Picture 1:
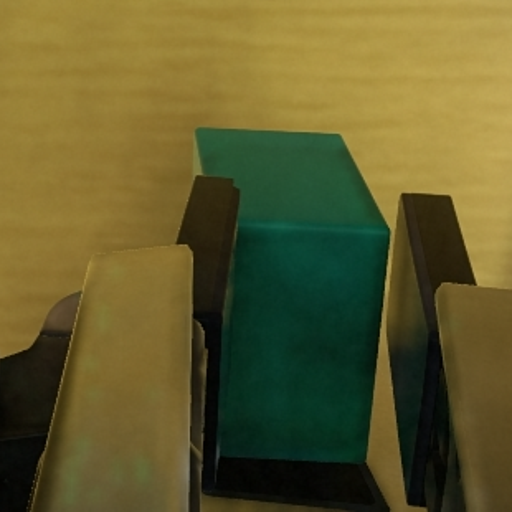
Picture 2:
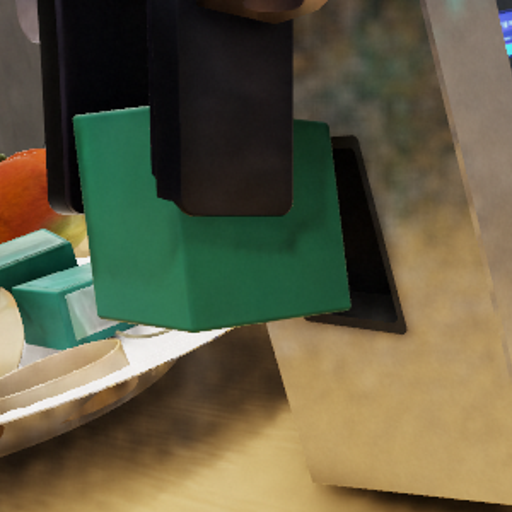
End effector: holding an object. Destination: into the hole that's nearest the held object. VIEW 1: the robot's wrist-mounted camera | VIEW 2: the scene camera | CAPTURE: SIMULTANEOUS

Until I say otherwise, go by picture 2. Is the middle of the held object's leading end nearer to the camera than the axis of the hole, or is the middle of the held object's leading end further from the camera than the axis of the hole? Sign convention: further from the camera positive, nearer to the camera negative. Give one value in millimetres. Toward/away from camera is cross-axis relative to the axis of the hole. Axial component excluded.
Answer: -3.5
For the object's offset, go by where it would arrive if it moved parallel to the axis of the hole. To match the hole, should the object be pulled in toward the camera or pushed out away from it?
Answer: Pushed out
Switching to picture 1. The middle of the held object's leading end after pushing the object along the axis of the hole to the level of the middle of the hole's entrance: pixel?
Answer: x=261, y=461
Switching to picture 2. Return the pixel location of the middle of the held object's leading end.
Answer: x=292, y=216
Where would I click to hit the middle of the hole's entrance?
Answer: x=328, y=235
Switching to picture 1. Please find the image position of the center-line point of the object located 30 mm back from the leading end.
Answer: x=275, y=203
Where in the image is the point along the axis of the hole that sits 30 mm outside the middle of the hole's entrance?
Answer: x=296, y=252
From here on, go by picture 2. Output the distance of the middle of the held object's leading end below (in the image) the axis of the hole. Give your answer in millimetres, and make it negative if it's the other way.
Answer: -5.3
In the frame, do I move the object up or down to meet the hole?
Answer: down
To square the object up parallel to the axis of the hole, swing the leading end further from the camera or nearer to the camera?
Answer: nearer
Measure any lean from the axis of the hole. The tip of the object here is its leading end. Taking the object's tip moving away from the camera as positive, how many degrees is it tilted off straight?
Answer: 7°
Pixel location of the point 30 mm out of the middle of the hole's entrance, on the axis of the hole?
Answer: x=206, y=278
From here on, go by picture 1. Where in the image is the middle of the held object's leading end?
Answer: x=268, y=391
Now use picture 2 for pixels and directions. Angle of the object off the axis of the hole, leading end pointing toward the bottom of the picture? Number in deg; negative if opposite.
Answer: 12
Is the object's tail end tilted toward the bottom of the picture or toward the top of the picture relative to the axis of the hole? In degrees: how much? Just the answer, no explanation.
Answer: up, 12°
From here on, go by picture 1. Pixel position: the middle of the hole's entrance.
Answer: x=276, y=445
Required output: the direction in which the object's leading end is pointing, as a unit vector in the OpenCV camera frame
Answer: [-0.03, 0.93, 0.36]
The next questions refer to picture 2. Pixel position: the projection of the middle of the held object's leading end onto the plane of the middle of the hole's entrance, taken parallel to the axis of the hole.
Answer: x=332, y=203
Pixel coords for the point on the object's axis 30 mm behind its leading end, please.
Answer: x=155, y=211
